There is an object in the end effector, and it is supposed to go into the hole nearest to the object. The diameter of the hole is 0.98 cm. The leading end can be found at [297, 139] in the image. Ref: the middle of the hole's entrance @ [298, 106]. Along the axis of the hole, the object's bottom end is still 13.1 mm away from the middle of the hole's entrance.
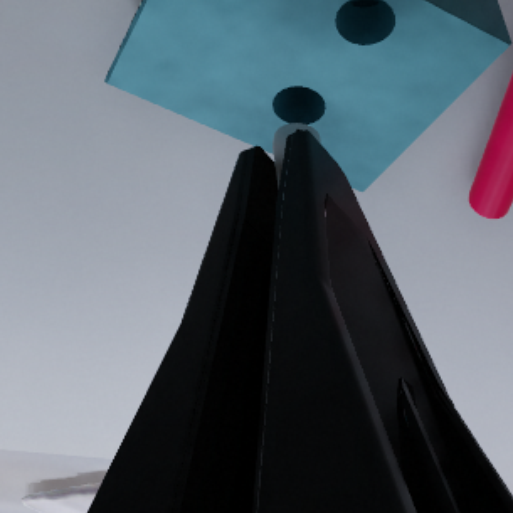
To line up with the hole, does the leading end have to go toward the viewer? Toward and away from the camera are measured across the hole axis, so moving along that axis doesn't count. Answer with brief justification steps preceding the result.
Leading end at [297, 139], hole at [298, 106]
Gap along the axis ≈ 13.1 mm
Pushed straight in, it lands at [301, 86]
Its miss has a component of 19.8 px toward the viewer
Scale that way ≈ 4.05 px/mm
Offset = 19.8 / 4.05 = 4.9 mm
Final answer: no

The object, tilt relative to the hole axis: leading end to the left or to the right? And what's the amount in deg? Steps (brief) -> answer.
Leading end at [297, 139]
10 mm back along its center line: [293, 188]
If it were straight, that would be at [293, 187]
The difference has a component of 0.9 px to the right
At about 6.59 px/mm, that's 0.9 / 6.59 = 0.1 mm
Its back end leans asin(0.1 / 10) = 1° that way, so its leading end points to the left
Final answer: 1 degree left

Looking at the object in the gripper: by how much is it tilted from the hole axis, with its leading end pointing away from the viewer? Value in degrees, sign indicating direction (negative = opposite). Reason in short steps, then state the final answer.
If it were straight, the object would be seen about 46° from end-on
It's seen about 47° from end-on
Its back end leans 47 - 46 = 1° away from the viewer, so its leading end points toward the viewer
Final answer: -1
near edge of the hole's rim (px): [300, 86]
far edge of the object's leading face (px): [295, 155]
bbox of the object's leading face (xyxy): [273, 122, 320, 154]
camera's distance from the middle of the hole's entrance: 11.7 cm
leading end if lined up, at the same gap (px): [294, 159]
